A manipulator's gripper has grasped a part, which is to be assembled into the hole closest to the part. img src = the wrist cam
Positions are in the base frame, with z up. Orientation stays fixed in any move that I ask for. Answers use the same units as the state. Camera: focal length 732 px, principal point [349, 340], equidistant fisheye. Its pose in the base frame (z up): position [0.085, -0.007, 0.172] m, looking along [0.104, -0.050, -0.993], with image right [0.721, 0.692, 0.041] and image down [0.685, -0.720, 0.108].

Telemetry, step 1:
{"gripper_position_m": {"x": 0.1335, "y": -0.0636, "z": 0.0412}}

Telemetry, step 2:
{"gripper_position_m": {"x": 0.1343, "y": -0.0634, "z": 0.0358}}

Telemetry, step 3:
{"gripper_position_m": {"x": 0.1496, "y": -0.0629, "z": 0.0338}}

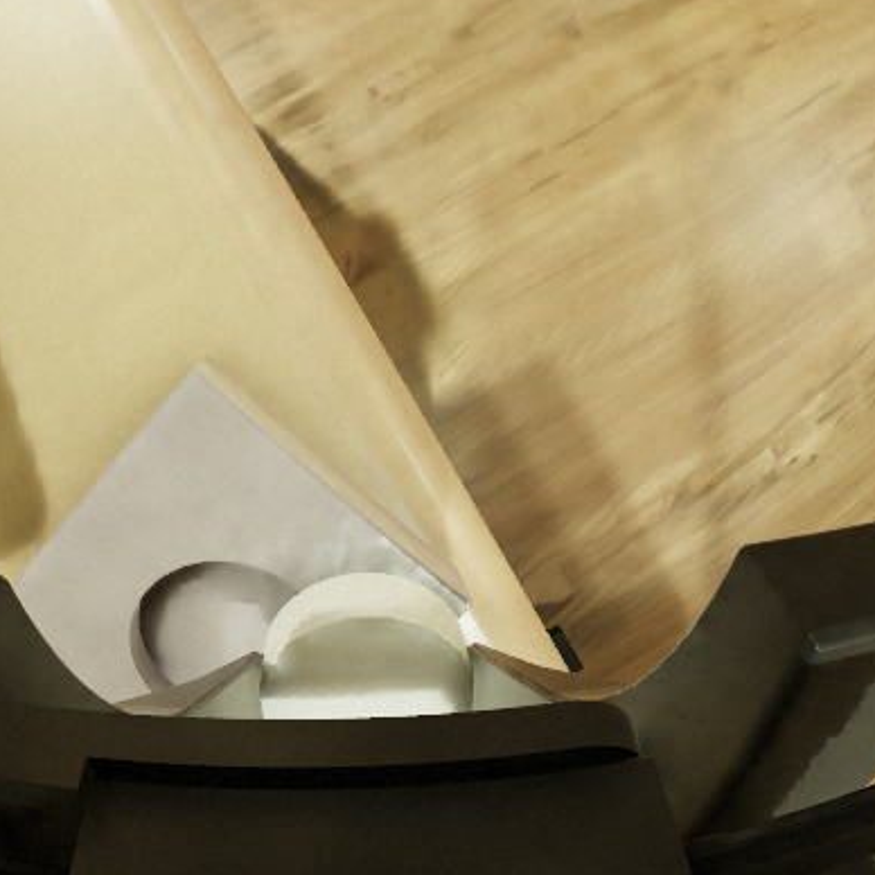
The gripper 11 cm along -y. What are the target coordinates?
{"x": 0.1496, "y": -0.1729, "z": 0.0338}
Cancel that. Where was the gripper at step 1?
{"x": 0.1335, "y": -0.0636, "z": 0.0412}
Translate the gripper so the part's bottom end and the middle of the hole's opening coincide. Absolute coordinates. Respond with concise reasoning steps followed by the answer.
Now at {"x": 0.1496, "y": -0.0629, "z": 0.0338}
Move by {"x": -0.0208, "y": -0.0244, "z": -0.0083}
x: 0.1496 - 0.0208 = 0.1288
y: -0.0629 - 0.0244 = -0.0873
z: 0.0338 - 0.0083 = 0.0255
=> {"x": 0.1288, "y": -0.0873, "z": 0.0255}
